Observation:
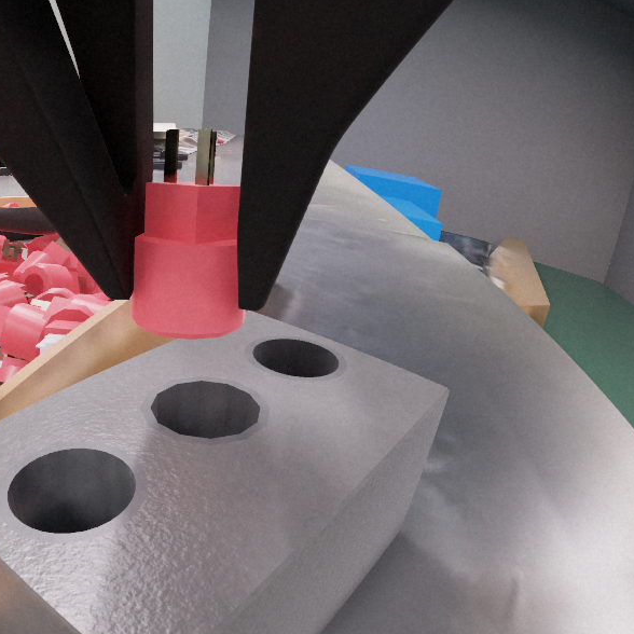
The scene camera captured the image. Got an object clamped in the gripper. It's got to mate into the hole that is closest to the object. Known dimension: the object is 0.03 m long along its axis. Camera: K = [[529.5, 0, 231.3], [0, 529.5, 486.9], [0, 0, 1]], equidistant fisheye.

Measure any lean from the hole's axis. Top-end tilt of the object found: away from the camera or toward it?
The top end is tilted 5° away from the camera.
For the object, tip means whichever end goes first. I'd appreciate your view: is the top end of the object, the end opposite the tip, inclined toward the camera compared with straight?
No
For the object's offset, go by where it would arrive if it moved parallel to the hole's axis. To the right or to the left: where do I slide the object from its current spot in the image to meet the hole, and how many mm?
To the right, 3.5 mm
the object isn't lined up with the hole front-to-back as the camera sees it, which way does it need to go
forward, toward the camera
